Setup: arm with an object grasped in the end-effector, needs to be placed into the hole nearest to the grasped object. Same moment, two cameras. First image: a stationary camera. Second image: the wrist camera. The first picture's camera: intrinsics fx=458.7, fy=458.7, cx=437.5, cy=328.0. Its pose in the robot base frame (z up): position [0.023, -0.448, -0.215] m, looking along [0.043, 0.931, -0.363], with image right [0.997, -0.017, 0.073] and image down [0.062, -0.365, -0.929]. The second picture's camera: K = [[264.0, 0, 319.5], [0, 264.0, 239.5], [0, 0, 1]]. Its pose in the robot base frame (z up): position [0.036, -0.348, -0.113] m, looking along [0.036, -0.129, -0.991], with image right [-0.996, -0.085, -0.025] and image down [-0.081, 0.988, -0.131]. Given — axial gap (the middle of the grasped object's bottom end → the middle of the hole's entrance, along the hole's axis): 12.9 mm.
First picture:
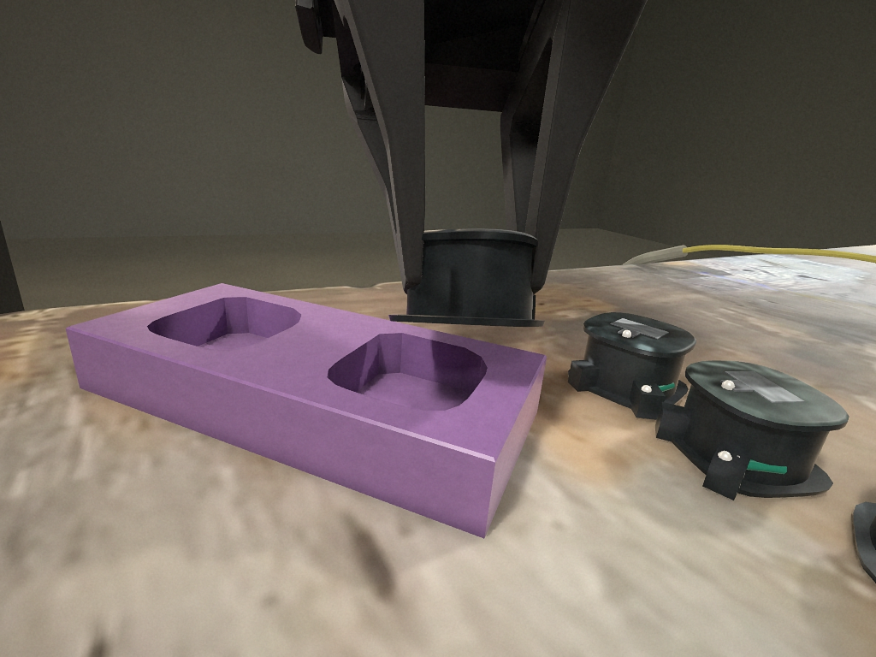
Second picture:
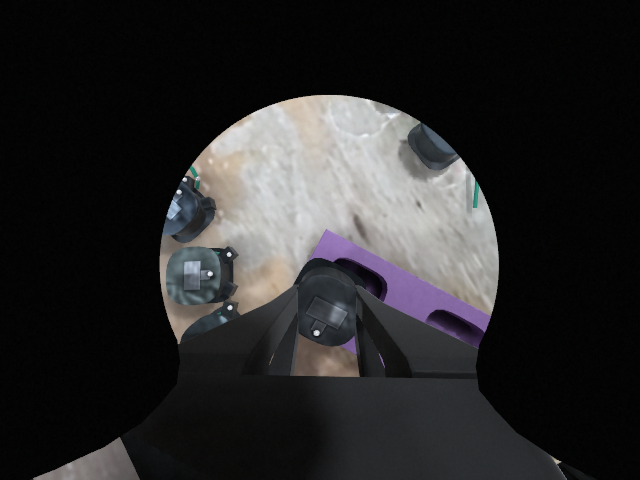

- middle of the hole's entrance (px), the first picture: (413, 366)
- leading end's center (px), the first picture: (470, 323)
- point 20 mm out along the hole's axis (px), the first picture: (417, 294)
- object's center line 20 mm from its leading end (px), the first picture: (473, 245)
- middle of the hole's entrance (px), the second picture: (349, 295)
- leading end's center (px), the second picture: (325, 296)
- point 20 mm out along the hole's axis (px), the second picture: (353, 298)
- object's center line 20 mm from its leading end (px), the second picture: (325, 314)
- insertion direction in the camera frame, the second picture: [0.03, 0.13, 0.99]
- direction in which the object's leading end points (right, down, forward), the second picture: [0.03, -0.21, 0.98]
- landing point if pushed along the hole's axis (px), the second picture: (325, 294)
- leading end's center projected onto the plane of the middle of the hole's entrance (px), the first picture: (466, 368)

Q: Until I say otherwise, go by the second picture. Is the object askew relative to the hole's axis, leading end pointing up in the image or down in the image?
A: up

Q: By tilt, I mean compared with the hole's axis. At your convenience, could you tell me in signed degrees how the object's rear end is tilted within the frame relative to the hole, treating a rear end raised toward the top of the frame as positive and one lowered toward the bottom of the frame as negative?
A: -19.8°

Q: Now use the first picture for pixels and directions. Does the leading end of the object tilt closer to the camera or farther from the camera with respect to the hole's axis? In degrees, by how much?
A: closer, 19.6°
